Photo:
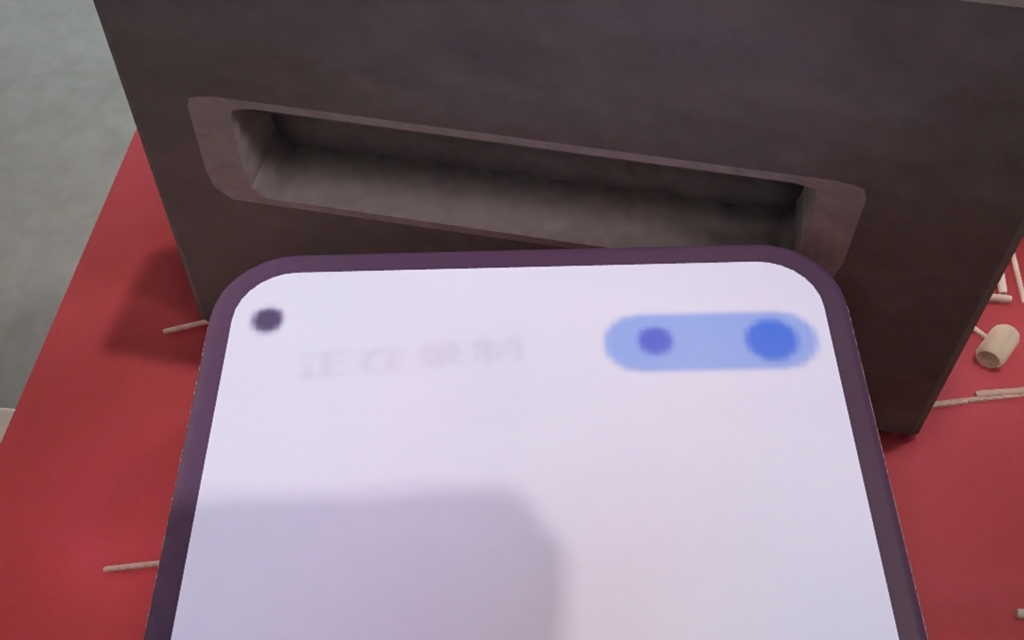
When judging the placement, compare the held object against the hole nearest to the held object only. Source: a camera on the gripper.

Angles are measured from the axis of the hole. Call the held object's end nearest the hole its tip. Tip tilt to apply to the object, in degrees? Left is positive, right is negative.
-11.0°

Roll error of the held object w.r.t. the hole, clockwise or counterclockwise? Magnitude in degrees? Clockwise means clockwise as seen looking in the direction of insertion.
counterclockwise, 2.0°

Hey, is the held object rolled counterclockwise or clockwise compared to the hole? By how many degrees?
counterclockwise, 2.0°

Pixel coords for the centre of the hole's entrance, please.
(514, 191)

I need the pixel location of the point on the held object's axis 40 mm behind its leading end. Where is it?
(531, 570)

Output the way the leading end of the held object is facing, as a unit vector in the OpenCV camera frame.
[0.00, -0.79, 0.62]

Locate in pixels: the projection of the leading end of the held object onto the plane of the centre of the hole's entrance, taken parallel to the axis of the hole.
(546, 196)

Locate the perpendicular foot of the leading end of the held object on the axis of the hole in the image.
(492, 274)
